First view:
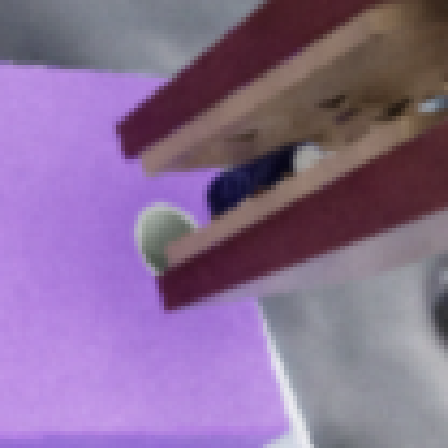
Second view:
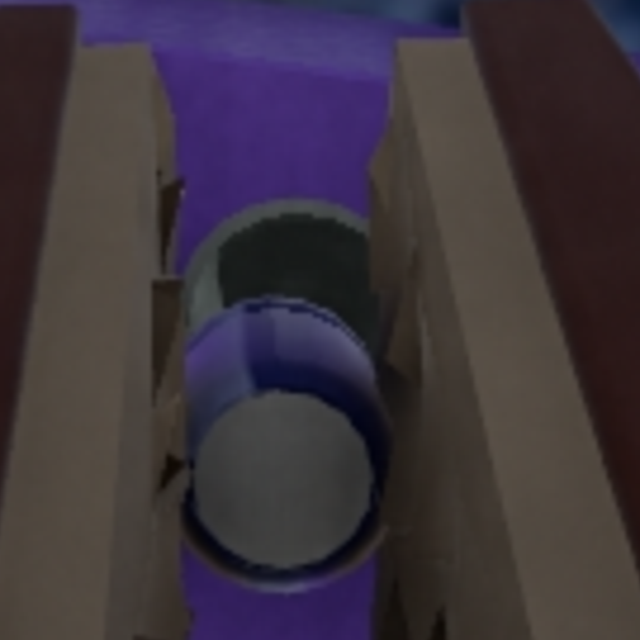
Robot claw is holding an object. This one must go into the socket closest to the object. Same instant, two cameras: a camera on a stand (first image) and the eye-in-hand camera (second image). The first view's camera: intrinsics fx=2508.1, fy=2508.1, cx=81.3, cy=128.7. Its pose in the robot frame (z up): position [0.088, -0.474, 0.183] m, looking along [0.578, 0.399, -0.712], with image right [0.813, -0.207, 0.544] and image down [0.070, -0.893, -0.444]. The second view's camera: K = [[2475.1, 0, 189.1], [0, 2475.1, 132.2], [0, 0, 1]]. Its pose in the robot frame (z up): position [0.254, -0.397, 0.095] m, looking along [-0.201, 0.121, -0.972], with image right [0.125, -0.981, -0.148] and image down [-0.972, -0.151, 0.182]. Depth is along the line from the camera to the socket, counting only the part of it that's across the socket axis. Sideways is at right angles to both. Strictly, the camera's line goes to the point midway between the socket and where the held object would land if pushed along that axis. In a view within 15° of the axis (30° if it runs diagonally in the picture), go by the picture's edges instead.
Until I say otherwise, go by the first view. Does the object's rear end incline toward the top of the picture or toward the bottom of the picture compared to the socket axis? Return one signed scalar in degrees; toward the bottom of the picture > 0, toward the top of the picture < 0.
9

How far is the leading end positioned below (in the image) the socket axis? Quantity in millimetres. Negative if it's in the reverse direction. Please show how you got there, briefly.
Leading end at [227, 207], socket at [173, 245]
Gap along the axis ≈ 8.7 mm
Pushed straight in, it lands at [173, 246]
Its miss has a component of 1.2 px toward the bottom of the picture
Scale that way ≈ 10.68 px/mm
Offset = 1.2 / 10.68 = 0.1 mm
Answer: 0.1
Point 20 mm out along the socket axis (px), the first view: [302, 152]
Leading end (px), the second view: [274, 396]
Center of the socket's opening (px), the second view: [300, 322]
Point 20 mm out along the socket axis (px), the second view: [218, 520]
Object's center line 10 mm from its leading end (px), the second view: [281, 472]
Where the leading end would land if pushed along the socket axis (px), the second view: [303, 322]
